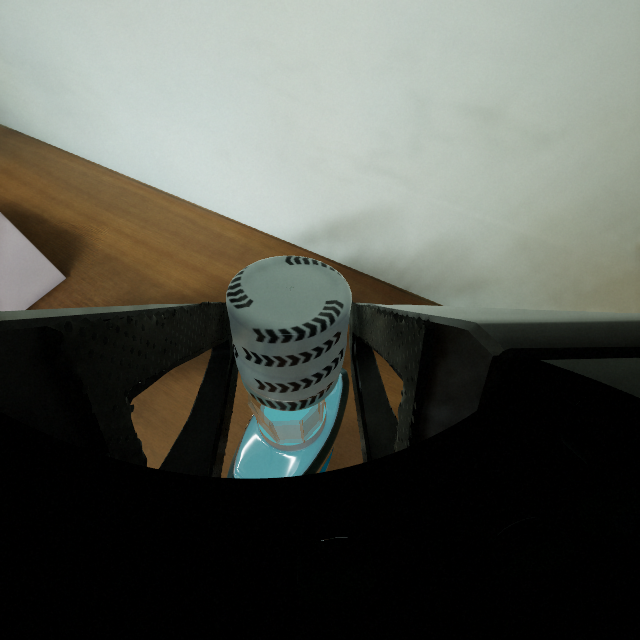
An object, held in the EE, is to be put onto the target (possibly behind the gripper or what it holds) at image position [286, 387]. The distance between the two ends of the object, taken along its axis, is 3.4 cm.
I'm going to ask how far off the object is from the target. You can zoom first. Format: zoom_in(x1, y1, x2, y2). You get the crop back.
zoom_in(180, 220, 380, 420)
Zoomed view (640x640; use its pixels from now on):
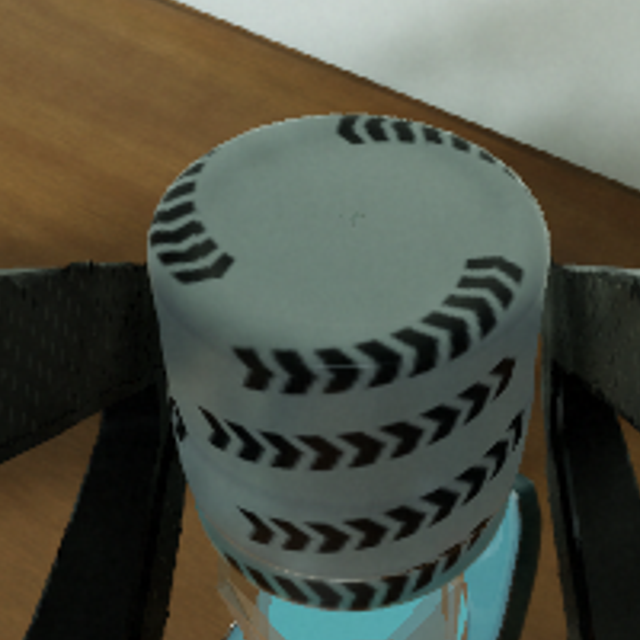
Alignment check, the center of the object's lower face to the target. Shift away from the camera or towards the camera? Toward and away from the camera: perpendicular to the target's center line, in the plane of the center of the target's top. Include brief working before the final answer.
Leading end at (355, 470), target at (341, 534)
Gap along the axis ≈ 3.6 mm
Pushed straight on, it lands at (357, 484)
Its miss has a component of 45.3 px away from the camera
Scale that way ≈ 8.81 px/mm
Offset = 45.3 / 8.81 = 5.1 mm
Answer: towards
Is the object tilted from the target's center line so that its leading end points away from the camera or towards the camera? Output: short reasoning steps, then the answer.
Leading end at (355, 470)
30 mm back along its center line: (352, 252)
If it were straight, that would be at (330, 296)
The difference has a component of 43.1 px away from the camera
At about 9.99 px/mm, that's 43.1 / 9.99 = 4.3 mm
Its upper end leans asin(4.3 / 30) = 8° that way, so its leading end points towards the camera
Answer: towards
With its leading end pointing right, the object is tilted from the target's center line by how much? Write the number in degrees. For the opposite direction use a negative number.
-5
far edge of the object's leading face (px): (333, 356)
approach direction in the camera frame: [-0.02, 0.58, 0.81]
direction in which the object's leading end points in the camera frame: [-0.07, 0.70, 0.71]
